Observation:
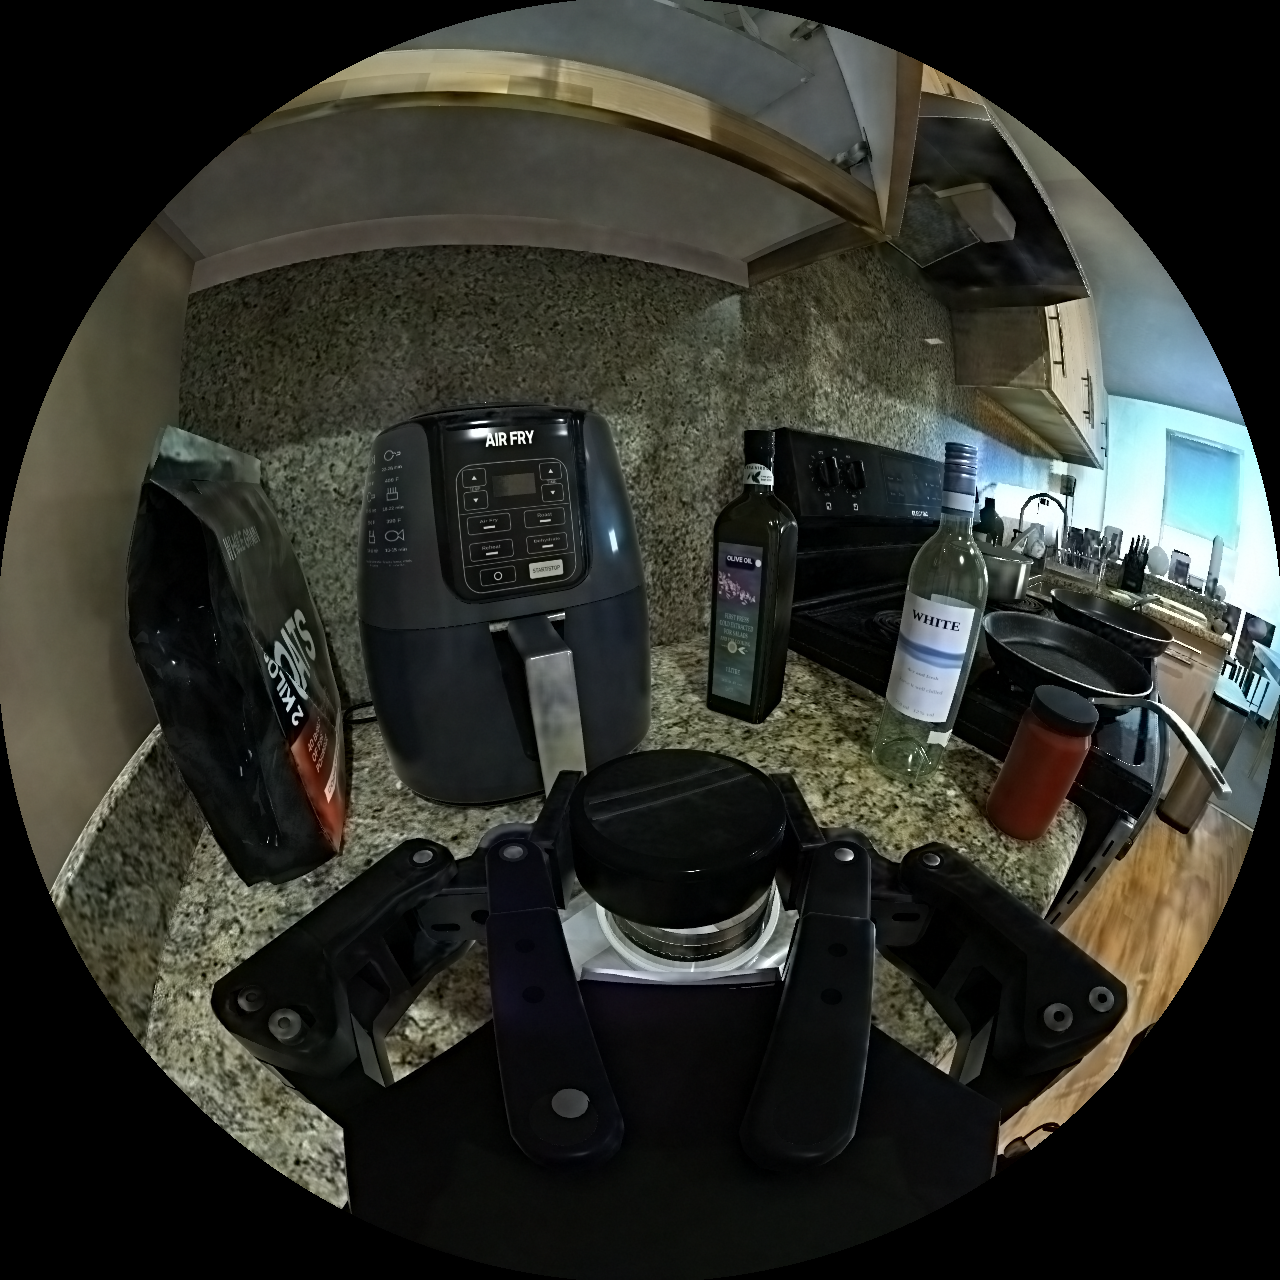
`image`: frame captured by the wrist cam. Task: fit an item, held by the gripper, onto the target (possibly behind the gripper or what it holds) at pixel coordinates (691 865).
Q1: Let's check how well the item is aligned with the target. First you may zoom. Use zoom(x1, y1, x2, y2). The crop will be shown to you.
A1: zoom(450, 690, 810, 1050)
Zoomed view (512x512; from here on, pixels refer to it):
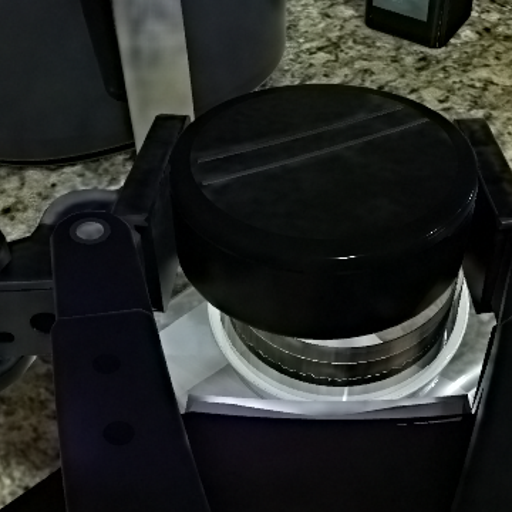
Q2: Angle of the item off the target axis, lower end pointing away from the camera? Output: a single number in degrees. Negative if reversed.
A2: -8
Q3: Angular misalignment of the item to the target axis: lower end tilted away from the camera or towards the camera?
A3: Towards
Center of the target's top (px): [343, 250]
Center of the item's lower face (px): [320, 233]
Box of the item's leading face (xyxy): [176, 155, 463, 342]
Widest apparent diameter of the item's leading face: 288 px
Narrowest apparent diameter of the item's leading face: 187 px
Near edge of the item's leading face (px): [308, 342]
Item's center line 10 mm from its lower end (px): [322, 193]
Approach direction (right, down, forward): [0.02, 0.93, 0.37]
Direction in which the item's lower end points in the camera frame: [0.01, 0.97, 0.24]
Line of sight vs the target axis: 39°
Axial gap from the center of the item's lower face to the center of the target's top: 5.4 mm
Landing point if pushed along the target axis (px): [319, 250]
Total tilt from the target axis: 8°
